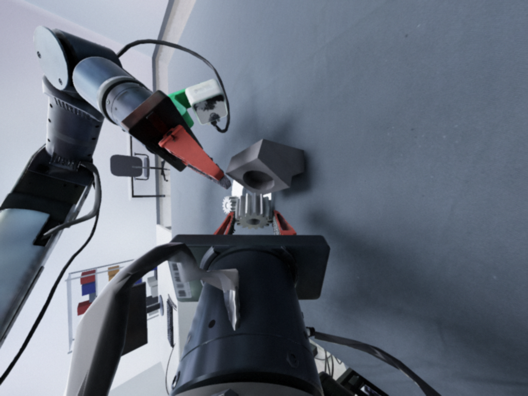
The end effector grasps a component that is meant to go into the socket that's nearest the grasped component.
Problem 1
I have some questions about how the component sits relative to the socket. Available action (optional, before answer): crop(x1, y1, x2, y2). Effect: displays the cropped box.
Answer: crop(210, 140, 310, 240)
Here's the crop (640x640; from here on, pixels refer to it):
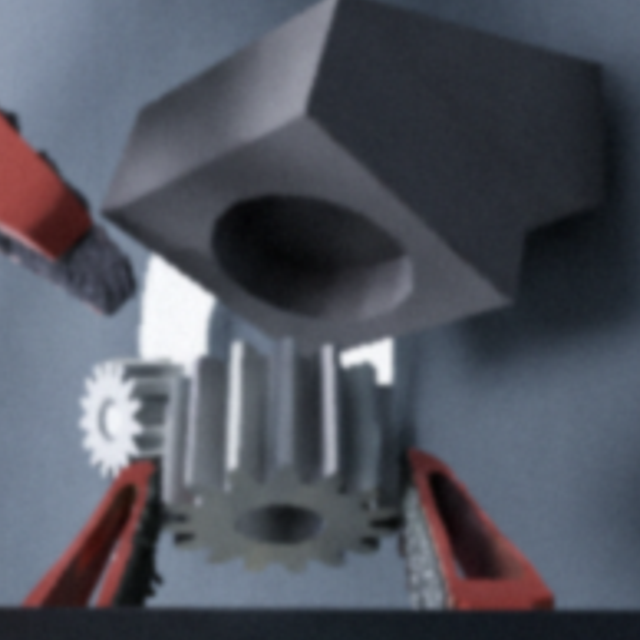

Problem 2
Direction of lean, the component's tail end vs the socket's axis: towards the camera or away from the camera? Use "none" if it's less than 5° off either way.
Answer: towards

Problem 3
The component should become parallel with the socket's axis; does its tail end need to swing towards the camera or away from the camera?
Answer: away

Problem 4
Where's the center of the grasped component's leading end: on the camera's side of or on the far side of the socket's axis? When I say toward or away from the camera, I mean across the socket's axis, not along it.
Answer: camera's side

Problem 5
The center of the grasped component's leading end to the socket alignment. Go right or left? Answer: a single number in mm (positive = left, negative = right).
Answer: 1

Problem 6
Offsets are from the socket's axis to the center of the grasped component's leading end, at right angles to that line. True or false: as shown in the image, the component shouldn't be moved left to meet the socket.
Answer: False

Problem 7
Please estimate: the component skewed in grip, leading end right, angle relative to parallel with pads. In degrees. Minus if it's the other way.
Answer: 0

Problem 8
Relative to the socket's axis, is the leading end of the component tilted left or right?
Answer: left

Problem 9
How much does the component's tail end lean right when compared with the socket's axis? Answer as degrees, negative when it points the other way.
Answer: 12
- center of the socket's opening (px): (310, 262)
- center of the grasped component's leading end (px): (281, 402)
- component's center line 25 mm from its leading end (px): (280, 524)
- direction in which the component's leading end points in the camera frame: [-0.02, -0.83, 0.55]
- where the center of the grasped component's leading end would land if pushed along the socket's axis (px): (327, 228)
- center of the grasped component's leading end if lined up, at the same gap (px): (266, 430)
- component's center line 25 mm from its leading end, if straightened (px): (249, 525)
